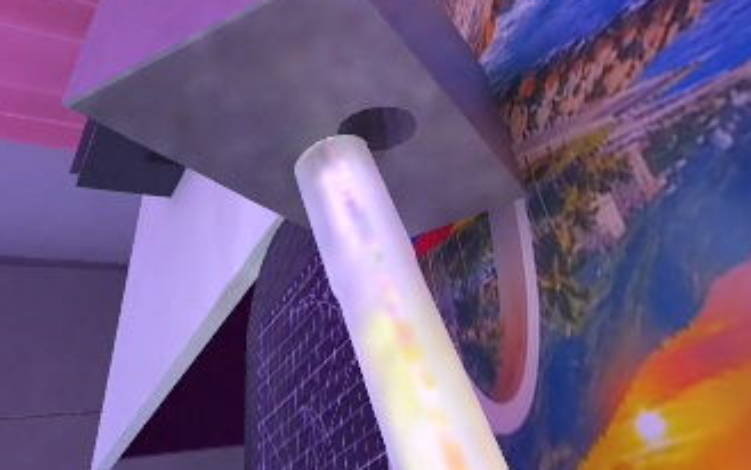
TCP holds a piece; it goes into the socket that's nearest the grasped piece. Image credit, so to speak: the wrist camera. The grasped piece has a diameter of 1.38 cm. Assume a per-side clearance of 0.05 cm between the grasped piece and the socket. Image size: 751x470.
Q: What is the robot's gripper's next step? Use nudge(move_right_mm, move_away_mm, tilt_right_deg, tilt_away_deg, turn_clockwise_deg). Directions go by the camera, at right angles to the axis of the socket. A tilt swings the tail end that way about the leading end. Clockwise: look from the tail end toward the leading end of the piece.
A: nudge(9.2, -2.8, -15, 2, 0)
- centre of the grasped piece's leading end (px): (329, 154)
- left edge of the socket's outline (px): (336, 135)
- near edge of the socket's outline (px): (376, 106)
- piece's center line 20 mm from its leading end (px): (368, 257)
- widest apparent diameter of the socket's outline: 80 px
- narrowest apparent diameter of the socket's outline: 44 px
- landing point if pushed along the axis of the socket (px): (328, 144)
